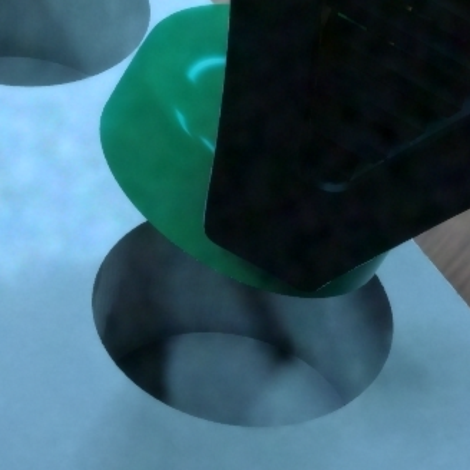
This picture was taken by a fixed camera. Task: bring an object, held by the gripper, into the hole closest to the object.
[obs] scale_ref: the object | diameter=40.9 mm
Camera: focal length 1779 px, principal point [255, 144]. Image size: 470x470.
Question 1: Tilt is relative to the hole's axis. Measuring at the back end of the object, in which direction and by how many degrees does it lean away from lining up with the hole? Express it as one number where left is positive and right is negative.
-19°

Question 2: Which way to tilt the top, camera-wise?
Toward the camera.

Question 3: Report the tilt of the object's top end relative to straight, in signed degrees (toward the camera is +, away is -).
-8°

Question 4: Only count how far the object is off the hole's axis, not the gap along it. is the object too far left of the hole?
yes
